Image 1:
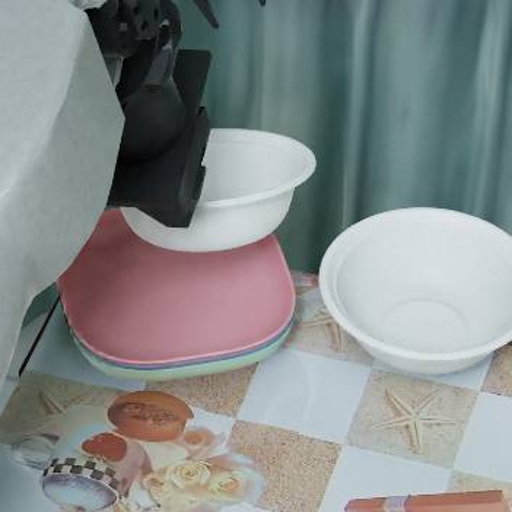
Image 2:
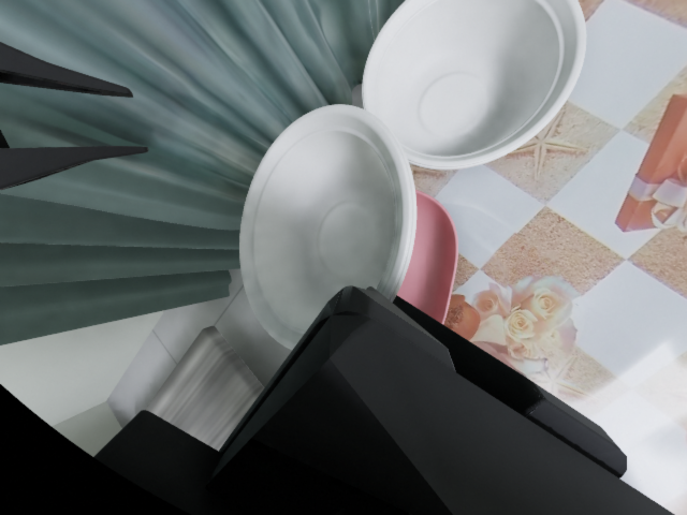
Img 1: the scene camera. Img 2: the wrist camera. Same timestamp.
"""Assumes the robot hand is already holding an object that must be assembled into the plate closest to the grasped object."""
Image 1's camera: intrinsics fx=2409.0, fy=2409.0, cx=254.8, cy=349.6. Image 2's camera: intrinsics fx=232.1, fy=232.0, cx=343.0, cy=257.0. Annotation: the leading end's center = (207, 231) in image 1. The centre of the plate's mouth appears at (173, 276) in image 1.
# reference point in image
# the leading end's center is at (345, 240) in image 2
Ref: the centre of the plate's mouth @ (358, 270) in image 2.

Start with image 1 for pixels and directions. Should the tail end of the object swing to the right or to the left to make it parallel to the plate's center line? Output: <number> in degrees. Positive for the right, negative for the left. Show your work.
Leading end at (207, 231)
30 mm back along its center line: (204, 185)
If it were straight, that would be at (207, 194)
The difference has a component of 3.3 px to the left
At about 1.63 px/mm, that's 3.3 / 1.63 = 2.0 mm
Its tail end leans asin(2.0 / 30) = 4° that way, so its leading end points to the right
=> 4
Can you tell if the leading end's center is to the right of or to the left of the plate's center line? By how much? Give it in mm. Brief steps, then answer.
Leading end at (207, 231), plate at (173, 276)
Gap along the axis ≈ 28.8 mm
Pushed straight in, it lands at (206, 265)
Its miss has a component of 33.1 px to the right
Scale that way ≈ 1.6 px/mm
Offset = 33.1 / 1.6 = 20.7 mm
=> right, 20.7 mm
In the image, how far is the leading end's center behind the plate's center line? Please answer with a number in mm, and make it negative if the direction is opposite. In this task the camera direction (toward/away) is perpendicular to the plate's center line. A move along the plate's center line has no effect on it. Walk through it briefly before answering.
Image 1: leading end at (207, 231), plate at (173, 276)
Image 2: leading end at (345, 240), plate at (358, 270)
Let g be the gap along the axis, d the offset away from image 1's camera, and s the offset to the right in image 1
s ≈ 20.8 mm
In image 1 it looks 28.4 mm out along the axis: 0.73 g + 0.68 d - 0.01 s = 28.4
In image 2 it looks -23.2 mm across the axis (down is positive): -0.61 d - 0.79 s = -23.2
Solving: g = 28.9 mm, d = 11.1 mm
=> 11.1
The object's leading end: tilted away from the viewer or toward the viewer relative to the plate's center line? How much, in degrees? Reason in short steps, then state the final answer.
Leading end at (207, 231)
30 mm back along its center line: (204, 185)
If it were straight, that would be at (207, 194)
The difference has a component of 11.6 px away from the viewer
At about 1.07 px/mm, that's 11.6 / 1.07 = 10.8 mm
Its tail end leans asin(10.8 / 30) = 21° that way, so its leading end points toward the viewer
=> toward, 21 degrees
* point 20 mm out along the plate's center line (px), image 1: (173, 253)
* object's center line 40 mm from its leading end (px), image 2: (302, 231)
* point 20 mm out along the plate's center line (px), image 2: (351, 272)
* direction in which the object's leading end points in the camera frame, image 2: [0.64, 0.07, 0.77]
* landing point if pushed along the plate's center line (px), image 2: (356, 242)
